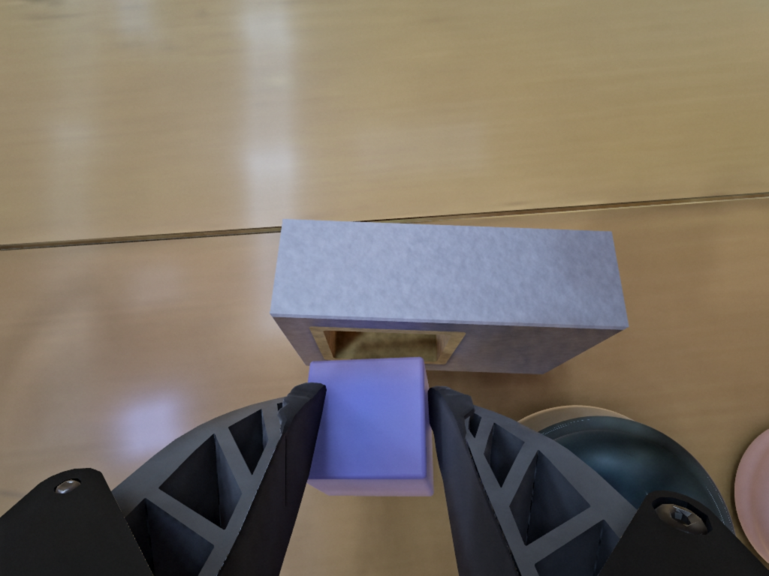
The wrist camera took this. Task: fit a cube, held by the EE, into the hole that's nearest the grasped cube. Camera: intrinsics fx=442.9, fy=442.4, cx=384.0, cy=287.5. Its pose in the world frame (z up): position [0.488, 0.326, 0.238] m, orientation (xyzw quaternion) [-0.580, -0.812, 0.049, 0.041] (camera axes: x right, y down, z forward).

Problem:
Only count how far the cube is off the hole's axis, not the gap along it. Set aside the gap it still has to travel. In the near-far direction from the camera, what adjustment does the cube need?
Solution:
Move it nearer the camera.
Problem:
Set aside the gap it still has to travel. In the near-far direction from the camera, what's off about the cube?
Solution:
It's too far from the camera.
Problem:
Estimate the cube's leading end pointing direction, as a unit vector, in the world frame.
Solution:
[-0.86, -0.27, -0.43]
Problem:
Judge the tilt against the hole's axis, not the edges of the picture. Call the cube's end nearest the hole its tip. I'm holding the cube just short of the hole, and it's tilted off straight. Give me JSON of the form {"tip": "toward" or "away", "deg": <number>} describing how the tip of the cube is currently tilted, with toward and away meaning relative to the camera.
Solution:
{"tip": "away", "deg": 11}
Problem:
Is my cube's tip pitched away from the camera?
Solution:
Yes.
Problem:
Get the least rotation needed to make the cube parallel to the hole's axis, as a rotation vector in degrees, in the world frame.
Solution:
[-3, 10, 0]
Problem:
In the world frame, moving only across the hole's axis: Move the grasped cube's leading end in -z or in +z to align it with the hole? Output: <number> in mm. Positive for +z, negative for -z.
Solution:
5.3
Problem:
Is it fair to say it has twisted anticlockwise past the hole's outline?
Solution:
Yes
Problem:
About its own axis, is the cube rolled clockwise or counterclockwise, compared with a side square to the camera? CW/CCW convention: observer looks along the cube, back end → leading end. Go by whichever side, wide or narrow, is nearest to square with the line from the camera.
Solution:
counterclockwise
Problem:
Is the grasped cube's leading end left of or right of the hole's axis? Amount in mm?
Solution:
left, 2.9 mm
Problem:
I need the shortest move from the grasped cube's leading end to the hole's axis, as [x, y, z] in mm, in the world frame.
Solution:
[-2.2, 2.3, 5.3]
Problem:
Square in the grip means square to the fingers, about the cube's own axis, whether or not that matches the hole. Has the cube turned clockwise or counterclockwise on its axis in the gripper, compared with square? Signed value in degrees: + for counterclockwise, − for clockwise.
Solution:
10
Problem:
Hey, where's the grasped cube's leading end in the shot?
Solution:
(374,377)
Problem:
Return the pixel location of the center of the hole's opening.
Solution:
(386,348)
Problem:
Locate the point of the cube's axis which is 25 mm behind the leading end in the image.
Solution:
(371,472)
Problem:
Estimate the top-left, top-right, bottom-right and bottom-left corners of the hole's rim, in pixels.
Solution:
(322,330), (451,335), (436,362), (333,358)
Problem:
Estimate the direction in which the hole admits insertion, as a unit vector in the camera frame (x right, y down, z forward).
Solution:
[0.03, -0.93, 0.37]
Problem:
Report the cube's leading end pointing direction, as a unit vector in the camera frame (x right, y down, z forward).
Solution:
[0.02, -0.84, 0.54]
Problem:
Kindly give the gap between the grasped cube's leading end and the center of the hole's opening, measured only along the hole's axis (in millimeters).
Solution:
7.3 mm
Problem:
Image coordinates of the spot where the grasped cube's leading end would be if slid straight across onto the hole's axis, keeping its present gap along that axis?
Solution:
(385,374)
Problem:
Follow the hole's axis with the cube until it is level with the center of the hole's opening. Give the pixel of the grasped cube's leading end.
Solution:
(375,352)
